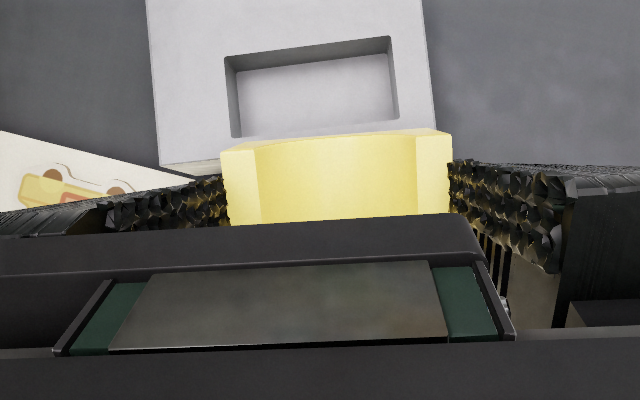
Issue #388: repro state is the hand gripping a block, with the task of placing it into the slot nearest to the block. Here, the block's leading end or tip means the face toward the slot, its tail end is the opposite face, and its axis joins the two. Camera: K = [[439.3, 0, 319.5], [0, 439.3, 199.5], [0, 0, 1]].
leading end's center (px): (338, 180)
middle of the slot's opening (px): (310, 87)
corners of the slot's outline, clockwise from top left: (223, 56), (390, 34), (400, 119), (231, 138)
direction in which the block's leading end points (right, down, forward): [0.05, -0.21, 0.98]
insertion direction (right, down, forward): [0.07, 0.04, 1.00]
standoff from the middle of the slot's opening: 10 mm
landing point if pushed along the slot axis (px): (339, 182)

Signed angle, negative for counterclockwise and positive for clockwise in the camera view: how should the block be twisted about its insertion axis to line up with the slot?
-2°

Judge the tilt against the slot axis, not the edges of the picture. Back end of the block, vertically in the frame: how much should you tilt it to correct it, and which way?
15°, up

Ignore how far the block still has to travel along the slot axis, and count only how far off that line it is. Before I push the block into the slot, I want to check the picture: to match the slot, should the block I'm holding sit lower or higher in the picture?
higher

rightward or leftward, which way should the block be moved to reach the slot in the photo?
leftward

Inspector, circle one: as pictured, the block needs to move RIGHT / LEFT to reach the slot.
Left

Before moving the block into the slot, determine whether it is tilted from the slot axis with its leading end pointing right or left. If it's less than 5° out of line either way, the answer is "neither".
neither
